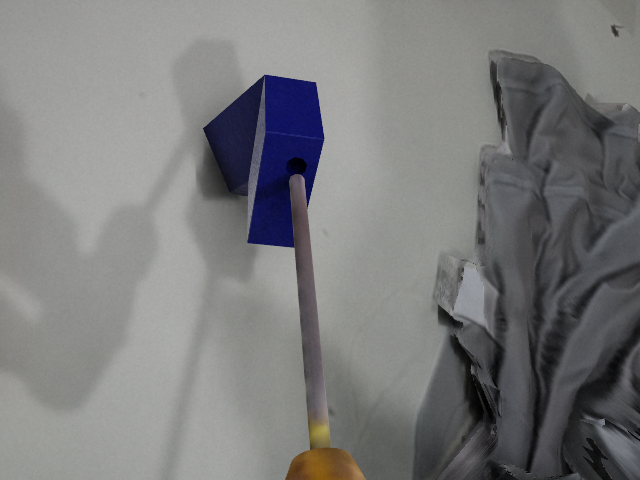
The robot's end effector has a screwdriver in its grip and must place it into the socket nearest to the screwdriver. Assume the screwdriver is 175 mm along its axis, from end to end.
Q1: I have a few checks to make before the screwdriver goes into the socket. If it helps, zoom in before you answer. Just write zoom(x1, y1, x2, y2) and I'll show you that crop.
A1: zoom(230, 130, 370, 270)
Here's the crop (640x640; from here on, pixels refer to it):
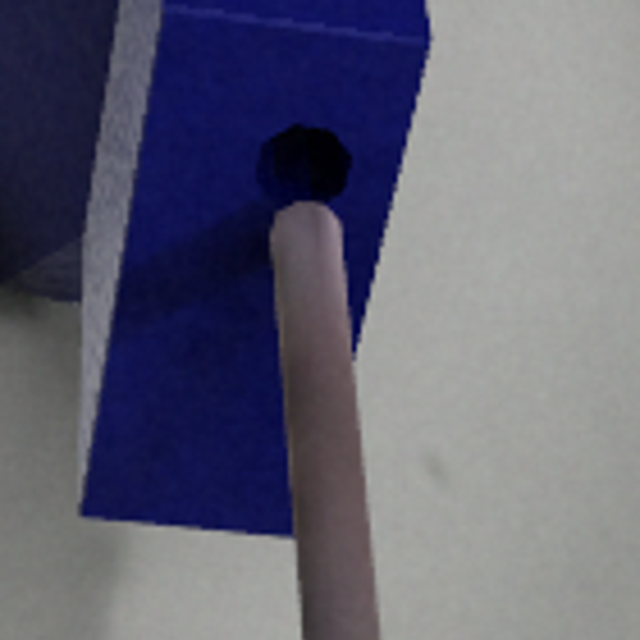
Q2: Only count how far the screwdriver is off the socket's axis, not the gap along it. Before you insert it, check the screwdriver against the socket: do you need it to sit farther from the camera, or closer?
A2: Closer
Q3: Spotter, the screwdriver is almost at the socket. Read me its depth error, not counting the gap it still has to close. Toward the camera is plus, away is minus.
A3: -3 mm
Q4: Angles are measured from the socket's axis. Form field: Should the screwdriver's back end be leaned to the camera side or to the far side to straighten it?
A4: The back end should be leaned 6° to the camera side.
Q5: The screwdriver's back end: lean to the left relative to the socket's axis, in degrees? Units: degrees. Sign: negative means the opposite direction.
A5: 0
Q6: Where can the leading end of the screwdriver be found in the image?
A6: (305, 227)
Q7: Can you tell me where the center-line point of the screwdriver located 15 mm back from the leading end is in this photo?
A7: (318, 387)
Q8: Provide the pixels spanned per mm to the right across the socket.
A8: 14.9
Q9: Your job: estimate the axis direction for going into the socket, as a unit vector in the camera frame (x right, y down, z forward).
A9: [-0.08, -0.67, 0.74]
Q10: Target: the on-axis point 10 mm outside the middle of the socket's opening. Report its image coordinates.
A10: (310, 257)
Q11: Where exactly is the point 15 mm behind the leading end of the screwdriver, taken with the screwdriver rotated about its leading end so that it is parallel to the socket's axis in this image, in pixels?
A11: (316, 369)
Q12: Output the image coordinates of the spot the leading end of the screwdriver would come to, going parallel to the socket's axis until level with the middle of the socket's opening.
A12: (303, 206)
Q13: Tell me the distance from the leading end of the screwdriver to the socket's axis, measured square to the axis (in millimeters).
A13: 3
